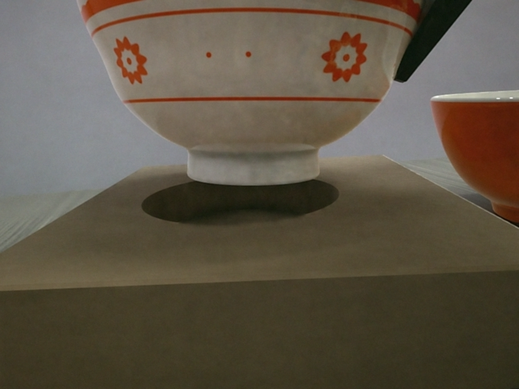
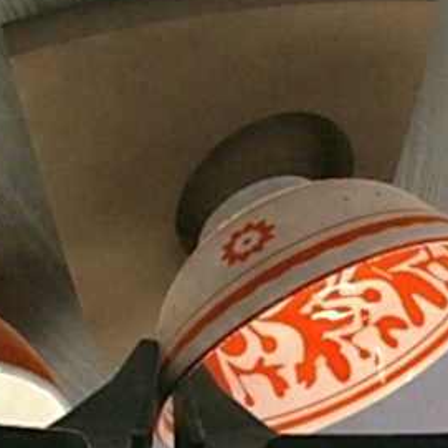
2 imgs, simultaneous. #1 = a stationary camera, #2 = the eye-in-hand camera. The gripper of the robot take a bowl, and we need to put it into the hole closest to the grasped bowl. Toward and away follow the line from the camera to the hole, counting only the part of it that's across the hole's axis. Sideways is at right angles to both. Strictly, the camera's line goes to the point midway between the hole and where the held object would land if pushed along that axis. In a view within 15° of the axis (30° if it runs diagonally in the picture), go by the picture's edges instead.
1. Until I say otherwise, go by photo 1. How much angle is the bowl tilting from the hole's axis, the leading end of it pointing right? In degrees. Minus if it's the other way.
-2.8
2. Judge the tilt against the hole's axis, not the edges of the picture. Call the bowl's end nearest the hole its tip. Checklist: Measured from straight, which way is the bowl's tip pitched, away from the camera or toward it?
The tip is pitched 2.7° toward the camera.
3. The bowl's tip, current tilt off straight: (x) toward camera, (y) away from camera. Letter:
x
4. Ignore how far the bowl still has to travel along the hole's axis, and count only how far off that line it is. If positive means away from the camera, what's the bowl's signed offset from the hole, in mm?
+8 mm
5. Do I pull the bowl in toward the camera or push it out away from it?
Pull it in toward the camera, 8 mm.
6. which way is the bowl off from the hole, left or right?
right
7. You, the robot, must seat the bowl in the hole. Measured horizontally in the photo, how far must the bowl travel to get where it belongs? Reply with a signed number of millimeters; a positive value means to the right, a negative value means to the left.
-5 mm
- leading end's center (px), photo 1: x=253, y=174
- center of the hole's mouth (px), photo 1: x=241, y=194
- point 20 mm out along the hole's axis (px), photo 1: x=237, y=140
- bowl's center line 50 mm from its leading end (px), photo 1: x=252, y=38
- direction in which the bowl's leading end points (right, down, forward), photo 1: [0.00, 0.98, 0.19]
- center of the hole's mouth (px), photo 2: x=270, y=199
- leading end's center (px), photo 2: x=263, y=229
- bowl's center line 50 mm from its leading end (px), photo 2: x=326, y=346
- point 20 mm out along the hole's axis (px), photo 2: x=297, y=237
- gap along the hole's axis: 5 mm
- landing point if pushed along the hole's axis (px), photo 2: x=256, y=219
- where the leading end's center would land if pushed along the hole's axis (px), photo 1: x=254, y=188
